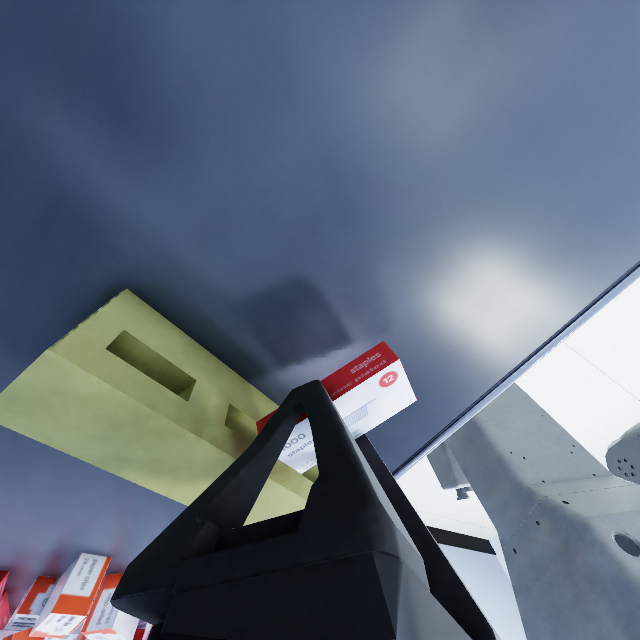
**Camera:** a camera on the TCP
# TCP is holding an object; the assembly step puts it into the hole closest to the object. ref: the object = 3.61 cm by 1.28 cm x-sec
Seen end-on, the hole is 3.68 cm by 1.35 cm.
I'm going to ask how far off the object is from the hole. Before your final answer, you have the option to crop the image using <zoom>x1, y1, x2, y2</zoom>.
<zoom>210, 310, 470, 570</zoom>
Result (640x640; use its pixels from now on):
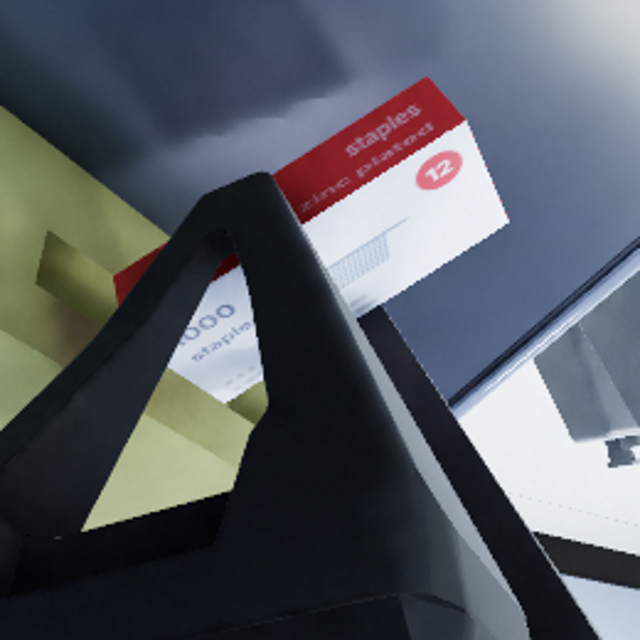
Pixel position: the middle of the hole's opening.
(108, 300)
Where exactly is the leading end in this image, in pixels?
(170, 343)
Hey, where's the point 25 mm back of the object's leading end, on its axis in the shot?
(281, 272)
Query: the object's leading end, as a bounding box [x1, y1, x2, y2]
[111, 275, 224, 405]
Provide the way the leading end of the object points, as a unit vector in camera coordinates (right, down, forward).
[-0.84, 0.54, 0.00]
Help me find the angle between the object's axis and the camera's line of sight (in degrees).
70
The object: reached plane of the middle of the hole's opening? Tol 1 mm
No
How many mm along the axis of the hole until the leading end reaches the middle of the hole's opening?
12 mm
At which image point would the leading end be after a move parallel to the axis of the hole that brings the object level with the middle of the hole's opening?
(123, 372)
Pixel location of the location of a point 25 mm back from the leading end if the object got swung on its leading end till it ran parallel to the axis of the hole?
(275, 279)
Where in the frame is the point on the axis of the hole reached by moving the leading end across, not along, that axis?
(152, 271)
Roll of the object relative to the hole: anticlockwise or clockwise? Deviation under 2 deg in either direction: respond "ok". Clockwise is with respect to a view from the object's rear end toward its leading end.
Anticlockwise
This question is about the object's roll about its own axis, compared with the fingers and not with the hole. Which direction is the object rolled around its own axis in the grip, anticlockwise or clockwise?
Anticlockwise
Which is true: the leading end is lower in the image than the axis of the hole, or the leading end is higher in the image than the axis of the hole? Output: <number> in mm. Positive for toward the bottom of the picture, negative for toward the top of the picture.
13
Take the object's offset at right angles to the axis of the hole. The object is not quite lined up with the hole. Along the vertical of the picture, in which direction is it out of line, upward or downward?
Downward
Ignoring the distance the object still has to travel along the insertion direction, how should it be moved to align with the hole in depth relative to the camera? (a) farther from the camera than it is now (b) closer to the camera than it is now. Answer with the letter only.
a
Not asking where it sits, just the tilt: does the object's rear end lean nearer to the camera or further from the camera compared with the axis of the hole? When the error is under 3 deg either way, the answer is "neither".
Further
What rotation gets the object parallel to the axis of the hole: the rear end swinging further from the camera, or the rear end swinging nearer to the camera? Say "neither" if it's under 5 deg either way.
Nearer
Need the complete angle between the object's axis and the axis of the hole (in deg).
13
